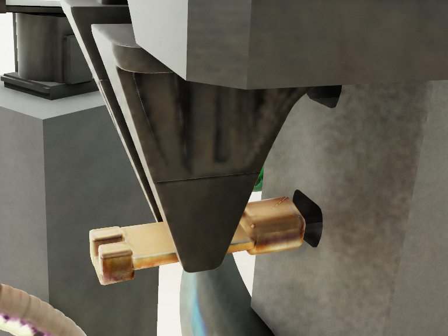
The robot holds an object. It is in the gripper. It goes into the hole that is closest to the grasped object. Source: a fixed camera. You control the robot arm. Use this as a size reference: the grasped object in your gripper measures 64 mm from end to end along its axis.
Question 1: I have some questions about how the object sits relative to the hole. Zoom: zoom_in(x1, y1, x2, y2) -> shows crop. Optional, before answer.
zoom_in(120, 60, 390, 330)
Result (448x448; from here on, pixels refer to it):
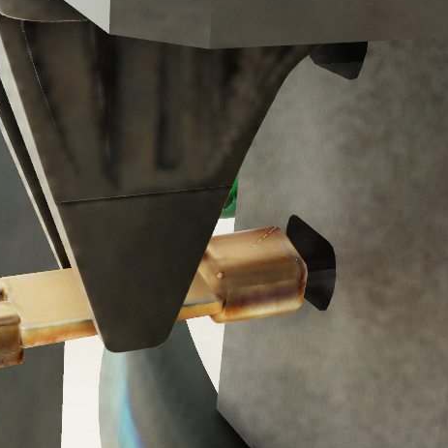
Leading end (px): (293, 266)
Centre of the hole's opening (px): (308, 263)
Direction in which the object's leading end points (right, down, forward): [0.93, -0.11, 0.34]
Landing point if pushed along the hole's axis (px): (309, 264)
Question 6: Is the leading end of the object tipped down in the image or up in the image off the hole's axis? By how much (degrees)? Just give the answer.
Up, 1°
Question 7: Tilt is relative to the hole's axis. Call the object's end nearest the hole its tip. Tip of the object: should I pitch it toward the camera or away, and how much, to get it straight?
Away, 5°
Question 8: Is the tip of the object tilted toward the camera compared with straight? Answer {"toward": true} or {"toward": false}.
{"toward": true}
